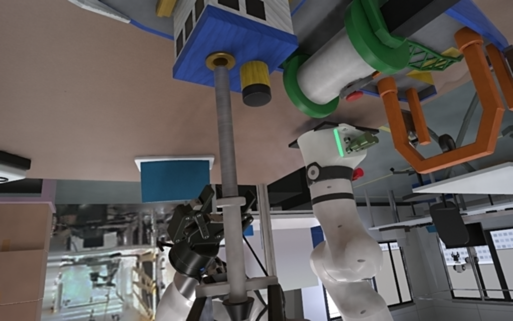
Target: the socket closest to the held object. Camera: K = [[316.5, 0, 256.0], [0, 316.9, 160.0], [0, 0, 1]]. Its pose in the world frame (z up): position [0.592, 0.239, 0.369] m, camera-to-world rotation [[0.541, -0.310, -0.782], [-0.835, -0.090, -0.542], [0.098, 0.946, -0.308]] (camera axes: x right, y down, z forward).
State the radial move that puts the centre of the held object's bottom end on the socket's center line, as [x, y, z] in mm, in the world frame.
[-2.6, -1.6, 0.0]
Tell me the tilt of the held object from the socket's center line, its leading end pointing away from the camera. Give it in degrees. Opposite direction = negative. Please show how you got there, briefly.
Leading end at (220, 67)
50 mm back along its center line: (227, 156)
If it were straight, that would be at (227, 152)
The difference has a component of 4.3 px away from the camera
At about 0.65 px/mm, that's 4.3 / 0.65 = 6.6 mm
Its rear end leans asin(6.6 / 50) = 8° that way, so its leading end points towards the camera
Answer: -8
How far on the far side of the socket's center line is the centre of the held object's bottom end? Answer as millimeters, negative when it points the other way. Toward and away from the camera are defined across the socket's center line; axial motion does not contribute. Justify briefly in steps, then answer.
Leading end at (220, 67), socket at (220, 63)
Gap along the axis ≈ 4.5 mm
Pushed straight in, it lands at (220, 60)
Its miss has a component of 3.4 px towards the camera
Scale that way ≈ 1.09 px/mm
Offset = 3.4 / 1.09 = 3.1 mm
Answer: -3.1
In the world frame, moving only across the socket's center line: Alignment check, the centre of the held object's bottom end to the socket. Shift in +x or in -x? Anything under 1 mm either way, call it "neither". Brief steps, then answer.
Move right ≈ 0.1 mm, along [0.49, -0.87, 0.00]
Move away from the camera ≈ 3.1 mm, along [-0.87, -0.49, 0.00]
x: 0.1 × 0.49 + 3.1 × -0.87 = -2.6 mm
Answer: -x
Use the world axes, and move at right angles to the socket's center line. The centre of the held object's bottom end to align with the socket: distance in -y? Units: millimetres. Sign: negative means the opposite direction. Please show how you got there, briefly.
Move right ≈ 0.1 mm, along [0.49, -0.87, 0.00]
Move away from the camera ≈ 3.1 mm, along [-0.87, -0.49, 0.00]
y: 0.1 × -0.87 + 3.1 × -0.49 = -1.6 mm
Answer: 1.6
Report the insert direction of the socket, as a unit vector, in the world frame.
[0.00, 0.00, -1.00]
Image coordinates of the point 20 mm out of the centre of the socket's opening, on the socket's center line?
(223, 94)
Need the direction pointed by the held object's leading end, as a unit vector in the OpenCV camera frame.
[-0.09, -0.98, 0.18]
